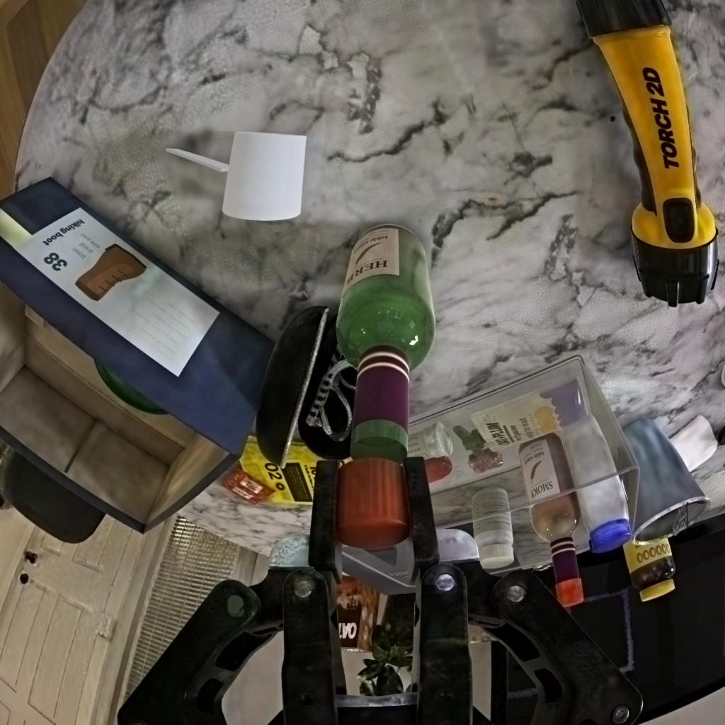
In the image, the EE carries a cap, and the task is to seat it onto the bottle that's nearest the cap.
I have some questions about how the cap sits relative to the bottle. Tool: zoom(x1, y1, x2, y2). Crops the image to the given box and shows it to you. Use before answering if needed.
zoom(270, 400, 430, 560)
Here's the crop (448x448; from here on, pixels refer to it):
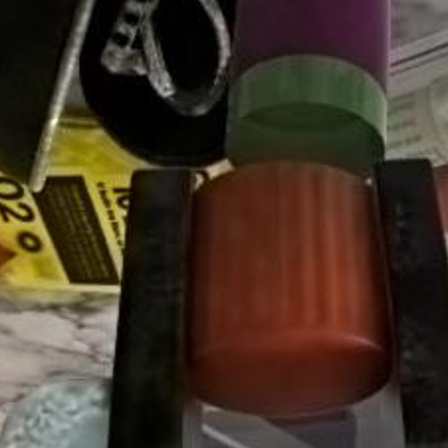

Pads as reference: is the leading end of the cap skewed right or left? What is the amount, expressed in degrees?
0°

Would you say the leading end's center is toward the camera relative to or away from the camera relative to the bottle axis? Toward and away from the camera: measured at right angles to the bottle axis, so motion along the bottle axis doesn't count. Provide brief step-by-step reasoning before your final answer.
Leading end at [282, 216], bottle at [304, 152]
Gap along the axis ≈ 10.8 mm
Pushed straight on, it lands at [287, 144]
Its miss has a component of 6.5 px toward the camera
Scale that way ≈ 4.55 px/mm
Offset = 6.5 / 4.55 = 1.4 mm
Answer: toward

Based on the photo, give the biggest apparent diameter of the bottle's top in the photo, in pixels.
162 px

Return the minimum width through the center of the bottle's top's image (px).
93 px

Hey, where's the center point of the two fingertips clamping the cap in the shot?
[282, 210]

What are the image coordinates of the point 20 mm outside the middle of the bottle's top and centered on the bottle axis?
[295, 290]

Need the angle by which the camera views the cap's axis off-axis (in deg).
58°

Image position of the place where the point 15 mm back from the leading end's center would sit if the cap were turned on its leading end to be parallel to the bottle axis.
[273, 327]

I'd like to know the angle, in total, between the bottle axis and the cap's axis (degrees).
5°
